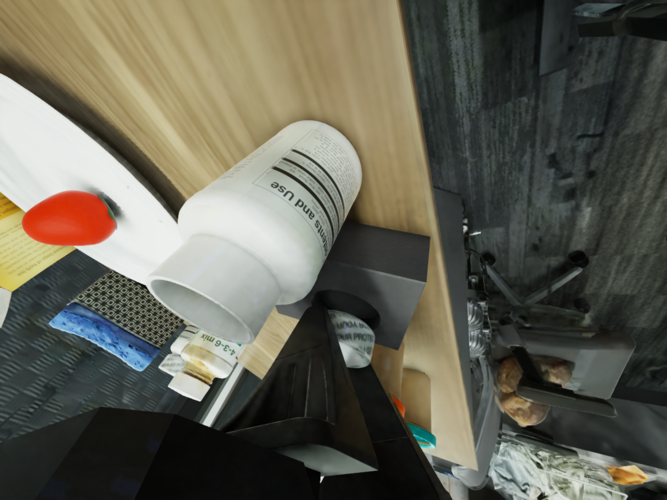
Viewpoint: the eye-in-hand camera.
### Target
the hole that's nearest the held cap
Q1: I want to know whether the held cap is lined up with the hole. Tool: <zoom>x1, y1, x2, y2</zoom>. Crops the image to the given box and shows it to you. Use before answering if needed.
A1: <zoom>310, 260, 450, 400</zoom>
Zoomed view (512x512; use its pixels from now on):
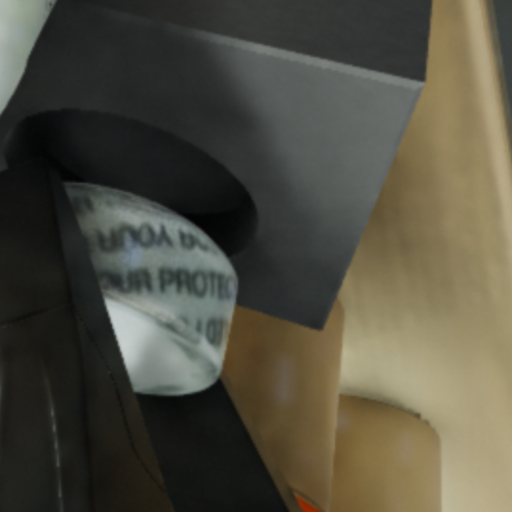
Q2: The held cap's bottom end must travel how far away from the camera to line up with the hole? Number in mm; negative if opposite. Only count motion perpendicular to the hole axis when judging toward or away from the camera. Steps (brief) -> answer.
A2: Leading end at (117, 242), hole at (126, 191)
Gap along the axis ≈ 7.6 mm
Pushed straight in, it lands at (130, 201)
Its miss has a component of 7.2 px further from the camera
Scale that way ≈ 2.87 px/mm
Offset = 7.2 / 2.87 = 2.5 mm
Final answer: -2.5
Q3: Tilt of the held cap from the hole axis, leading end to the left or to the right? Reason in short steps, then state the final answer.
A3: Leading end at (117, 242)
10 mm back along its center line: (99, 302)
If it were straight, that would be at (97, 301)
The difference has a component of 2.5 px to the right
At about 6.62 px/mm, that's 2.5 / 6.62 = 0.4 mm
Its tail end leans asin(0.4 / 10) = 2° that way, so its leading end points to the left
Final answer: Left
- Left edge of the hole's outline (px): (3, 145)
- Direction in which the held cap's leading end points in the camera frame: [0.29, -0.70, 0.65]
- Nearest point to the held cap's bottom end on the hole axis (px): (112, 233)
